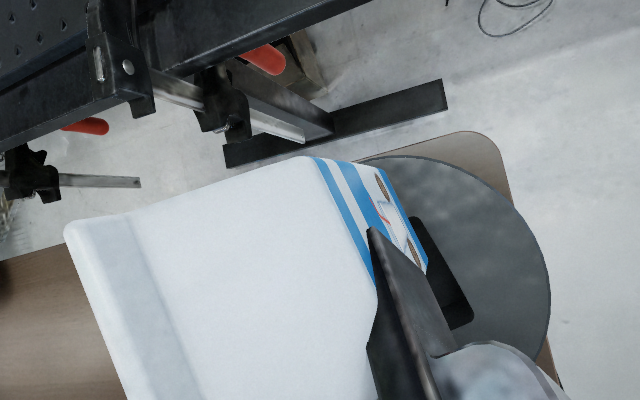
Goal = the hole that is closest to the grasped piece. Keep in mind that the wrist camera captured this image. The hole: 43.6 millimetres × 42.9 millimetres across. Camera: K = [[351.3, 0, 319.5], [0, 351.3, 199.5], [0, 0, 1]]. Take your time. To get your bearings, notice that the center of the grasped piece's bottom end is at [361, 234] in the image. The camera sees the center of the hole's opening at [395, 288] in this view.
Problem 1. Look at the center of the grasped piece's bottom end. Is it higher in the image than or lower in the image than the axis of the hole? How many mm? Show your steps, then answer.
Leading end at [361, 234], hole at [395, 288]
Gap along the axis ≈ 2.8 mm
Pushed straight in, it lands at [362, 233]
Its miss has a component of 52.4 px up in the image
Scale that way ≈ 2.55 px/mm
Offset = 52.4 / 2.55 = 20.5 mm
Answer: higher, 20.5 mm
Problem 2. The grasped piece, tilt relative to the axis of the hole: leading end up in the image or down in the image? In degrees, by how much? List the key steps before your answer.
Leading end at [361, 234]
50 mm back along its center line: [315, 264]
If it were straight, that would be at [312, 260]
The difference has a component of 3.8 px down in the image
At about 3.92 px/mm, that's 3.8 / 3.92 = 1.0 mm
Its back end leans asin(1.0 / 50) = 1° that way, so its leading end points up in the image
Answer: up, 1°
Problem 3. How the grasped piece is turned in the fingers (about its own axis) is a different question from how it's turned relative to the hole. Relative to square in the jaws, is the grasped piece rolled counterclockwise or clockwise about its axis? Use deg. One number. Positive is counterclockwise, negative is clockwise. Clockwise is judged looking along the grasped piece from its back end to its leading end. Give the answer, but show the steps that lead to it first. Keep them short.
Across its leading end, its midline runs from [339, 189] to [383, 281]
Square in the fingers, that would run from [333, 192] to [389, 278]
So it's rolled about 8° clockwise
Answer: -8
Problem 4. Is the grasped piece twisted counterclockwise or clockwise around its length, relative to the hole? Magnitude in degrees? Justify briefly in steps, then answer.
Across its leading end, its midline runs from [339, 189] to [383, 281]
Matched to the hole, that would run from [336, 190] to [386, 280]
So it's rolled about 4° clockwise
Answer: clockwise, 4°
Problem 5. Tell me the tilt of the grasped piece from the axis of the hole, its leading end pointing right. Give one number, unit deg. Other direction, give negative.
-1
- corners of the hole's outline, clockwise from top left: [323, 261], [417, 212], [479, 320], [375, 361]
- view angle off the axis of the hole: 18°
